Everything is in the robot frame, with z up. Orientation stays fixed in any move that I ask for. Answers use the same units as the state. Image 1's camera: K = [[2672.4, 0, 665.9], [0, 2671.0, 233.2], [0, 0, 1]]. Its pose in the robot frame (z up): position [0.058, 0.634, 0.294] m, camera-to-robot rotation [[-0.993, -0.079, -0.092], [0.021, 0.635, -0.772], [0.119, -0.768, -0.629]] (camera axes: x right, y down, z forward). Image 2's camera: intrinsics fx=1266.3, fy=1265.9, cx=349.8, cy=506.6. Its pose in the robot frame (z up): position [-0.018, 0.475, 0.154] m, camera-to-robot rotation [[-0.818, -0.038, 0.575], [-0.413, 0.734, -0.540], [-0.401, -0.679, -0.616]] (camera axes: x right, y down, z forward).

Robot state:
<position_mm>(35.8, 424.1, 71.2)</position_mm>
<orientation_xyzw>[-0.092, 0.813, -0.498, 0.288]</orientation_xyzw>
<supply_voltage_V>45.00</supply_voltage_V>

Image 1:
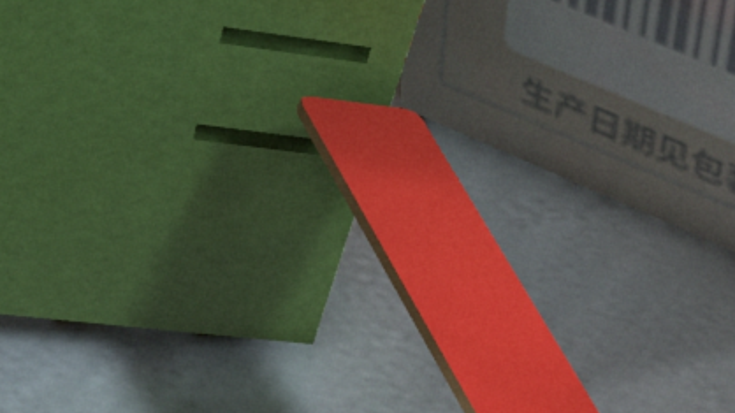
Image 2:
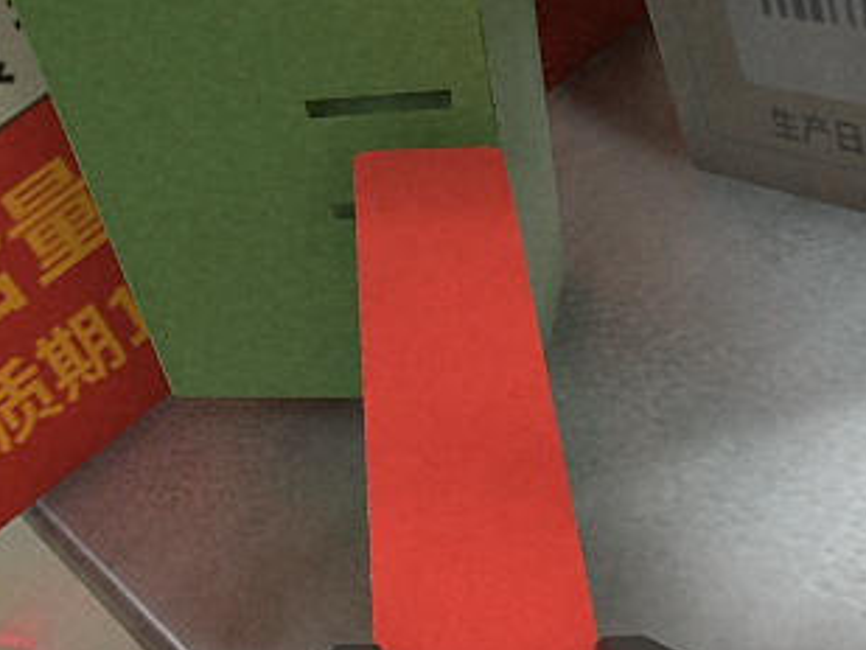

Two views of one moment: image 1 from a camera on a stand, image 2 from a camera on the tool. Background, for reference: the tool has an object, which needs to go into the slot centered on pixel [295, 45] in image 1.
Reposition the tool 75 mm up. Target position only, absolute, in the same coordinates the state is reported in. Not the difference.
(35.8, 424.1, 146.2)

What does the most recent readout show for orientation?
[-0.092, 0.813, -0.498, 0.288]
